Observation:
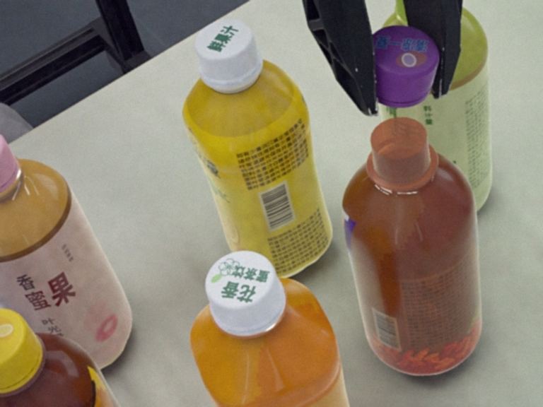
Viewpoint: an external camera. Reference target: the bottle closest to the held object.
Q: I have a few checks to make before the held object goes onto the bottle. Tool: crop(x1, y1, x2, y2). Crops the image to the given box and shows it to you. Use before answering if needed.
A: crop(290, 30, 450, 190)
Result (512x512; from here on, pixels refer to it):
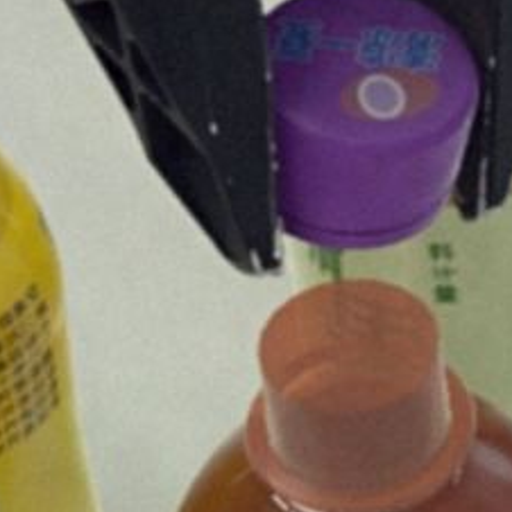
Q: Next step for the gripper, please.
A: Swing the held object's top 15.2° left and 3.3° away from the camera, pivoting on its bottom. Move the held object 1 mm left and 3 mm towards the camera. Then slide it straight on.
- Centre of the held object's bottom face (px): (336, 165)
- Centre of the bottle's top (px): (348, 344)
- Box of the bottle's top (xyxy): [257, 278, 439, 412]
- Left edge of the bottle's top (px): (256, 355)
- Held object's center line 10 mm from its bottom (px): (351, 110)
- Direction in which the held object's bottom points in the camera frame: [-0.09, 0.59, 0.80]
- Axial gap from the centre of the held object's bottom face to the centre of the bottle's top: 30 mm
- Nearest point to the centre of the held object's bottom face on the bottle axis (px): (328, 184)
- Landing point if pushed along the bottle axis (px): (355, 325)
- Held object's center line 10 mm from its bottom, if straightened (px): (329, 107)
